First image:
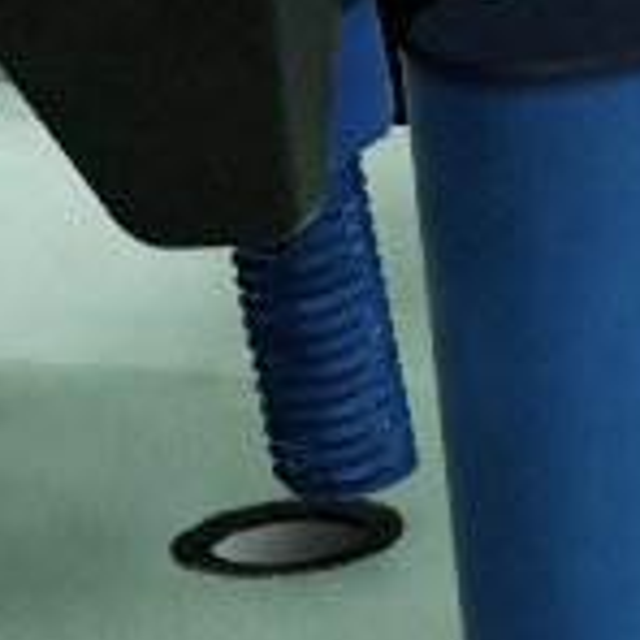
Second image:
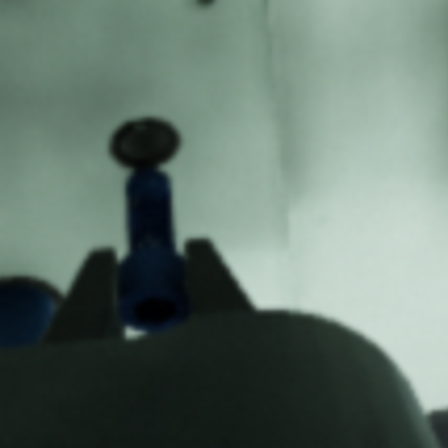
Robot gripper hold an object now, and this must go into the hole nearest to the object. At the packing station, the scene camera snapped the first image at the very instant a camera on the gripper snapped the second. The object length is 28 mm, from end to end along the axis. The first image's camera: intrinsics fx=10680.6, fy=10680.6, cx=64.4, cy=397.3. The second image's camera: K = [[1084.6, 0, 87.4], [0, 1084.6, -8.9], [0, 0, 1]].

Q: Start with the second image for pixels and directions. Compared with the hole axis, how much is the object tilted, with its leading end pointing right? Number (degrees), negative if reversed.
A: +7

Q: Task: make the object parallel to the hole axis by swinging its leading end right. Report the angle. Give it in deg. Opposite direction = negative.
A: -7

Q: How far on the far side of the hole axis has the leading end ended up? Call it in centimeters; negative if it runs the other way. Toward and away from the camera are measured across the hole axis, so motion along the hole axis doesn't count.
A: +0.47
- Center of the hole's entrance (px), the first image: x=287, y=536
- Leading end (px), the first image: x=346, y=469
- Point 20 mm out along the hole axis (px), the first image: x=248, y=186
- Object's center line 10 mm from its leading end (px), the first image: x=314, y=302
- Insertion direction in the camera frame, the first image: [0.11, 0.94, 0.31]
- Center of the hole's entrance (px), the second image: x=145, y=144
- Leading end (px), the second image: x=147, y=181
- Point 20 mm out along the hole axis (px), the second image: x=165, y=228
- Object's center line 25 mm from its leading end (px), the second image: x=154, y=296
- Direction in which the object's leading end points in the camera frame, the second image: [0.00, -0.58, 0.81]
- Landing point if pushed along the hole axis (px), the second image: x=143, y=163
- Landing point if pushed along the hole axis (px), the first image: x=355, y=548

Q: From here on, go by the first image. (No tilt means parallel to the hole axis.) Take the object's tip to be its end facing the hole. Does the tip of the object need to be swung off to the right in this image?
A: No.
